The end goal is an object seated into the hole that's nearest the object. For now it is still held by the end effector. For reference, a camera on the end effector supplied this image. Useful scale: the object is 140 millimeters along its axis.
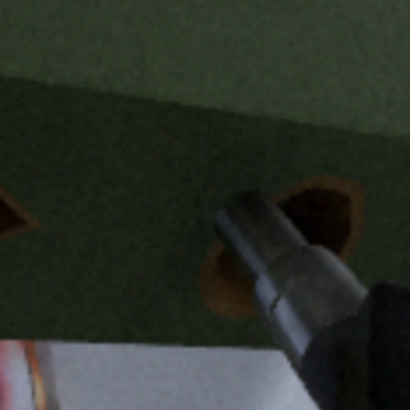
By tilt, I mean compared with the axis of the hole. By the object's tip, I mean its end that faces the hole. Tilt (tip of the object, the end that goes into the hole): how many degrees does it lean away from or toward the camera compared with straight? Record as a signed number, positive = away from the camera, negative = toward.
12°

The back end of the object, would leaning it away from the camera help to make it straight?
Yes

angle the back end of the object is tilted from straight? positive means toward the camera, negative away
+12°

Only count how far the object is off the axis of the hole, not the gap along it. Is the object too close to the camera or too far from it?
Too close

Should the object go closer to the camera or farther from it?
Farther

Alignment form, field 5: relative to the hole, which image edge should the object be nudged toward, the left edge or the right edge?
Right edge

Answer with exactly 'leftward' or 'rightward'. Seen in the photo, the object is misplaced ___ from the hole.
leftward
